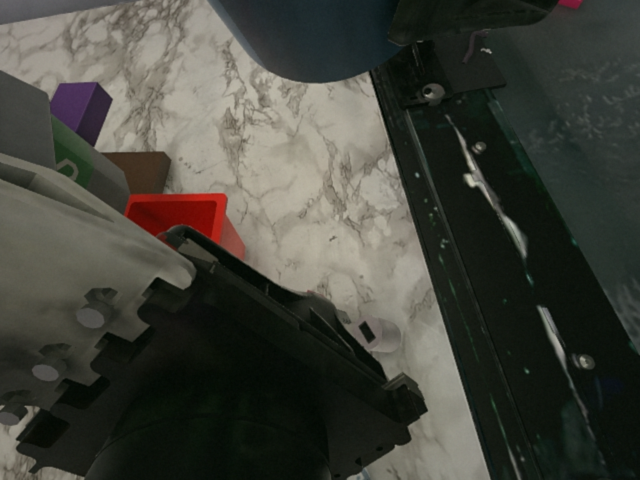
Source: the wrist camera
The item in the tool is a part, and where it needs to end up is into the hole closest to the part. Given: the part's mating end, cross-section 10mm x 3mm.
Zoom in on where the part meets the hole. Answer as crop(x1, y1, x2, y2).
crop(300, 260, 400, 360)
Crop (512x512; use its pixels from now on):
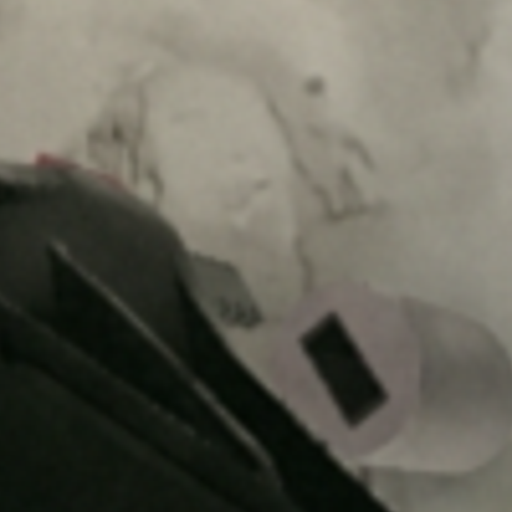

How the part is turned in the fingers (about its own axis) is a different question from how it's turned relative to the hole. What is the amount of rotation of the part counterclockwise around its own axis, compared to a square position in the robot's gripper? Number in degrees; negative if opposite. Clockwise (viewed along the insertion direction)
+1

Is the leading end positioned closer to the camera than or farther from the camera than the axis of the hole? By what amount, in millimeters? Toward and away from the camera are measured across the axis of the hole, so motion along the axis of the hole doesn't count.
Farther, 1.4 mm
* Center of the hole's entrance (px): (342, 368)
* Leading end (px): (252, 300)
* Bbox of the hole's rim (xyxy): [303, 317, 382, 421]
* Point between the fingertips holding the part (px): (40, 191)
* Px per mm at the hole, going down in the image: 6.6
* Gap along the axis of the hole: 27.2 mm
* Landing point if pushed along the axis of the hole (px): (342, 323)
